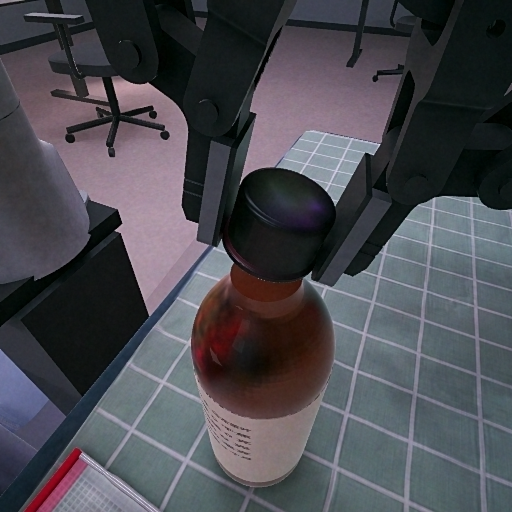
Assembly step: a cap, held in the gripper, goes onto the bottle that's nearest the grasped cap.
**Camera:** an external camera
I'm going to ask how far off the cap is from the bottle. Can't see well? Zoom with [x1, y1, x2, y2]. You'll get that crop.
[170, 130, 360, 320]
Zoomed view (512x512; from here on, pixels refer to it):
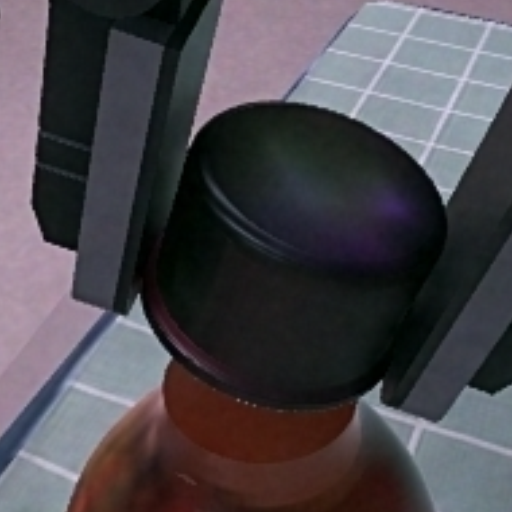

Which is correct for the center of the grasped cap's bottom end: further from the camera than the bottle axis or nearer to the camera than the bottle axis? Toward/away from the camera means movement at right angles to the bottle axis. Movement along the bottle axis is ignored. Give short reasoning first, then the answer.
Leading end at (269, 305), bottle at (260, 385)
Gap along the axis ≈ 12.5 mm
Pushed straight on, it lands at (265, 374)
Its miss has a component of 11.8 px further from the camera
Scale that way ≈ 5.39 px/mm
Offset = 11.8 / 5.39 = 2.2 mm
Answer: further

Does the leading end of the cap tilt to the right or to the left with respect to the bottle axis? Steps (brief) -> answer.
Leading end at (269, 305)
20 mm back along its center line: (321, 184)
If it were straight, that would be at (277, 172)
The difference has a component of 44.7 px to the right
At about 9.05 px/mm, that's 44.7 / 9.05 = 4.9 mm
Its top leans asin(4.9 / 20) = 14° that way, so its leading end points to the left
Answer: left

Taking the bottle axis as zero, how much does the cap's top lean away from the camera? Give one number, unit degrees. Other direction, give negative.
-3

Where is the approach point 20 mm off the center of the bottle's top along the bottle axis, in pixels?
(266, 270)

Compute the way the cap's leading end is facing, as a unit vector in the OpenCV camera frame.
[-0.26, 0.65, 0.72]
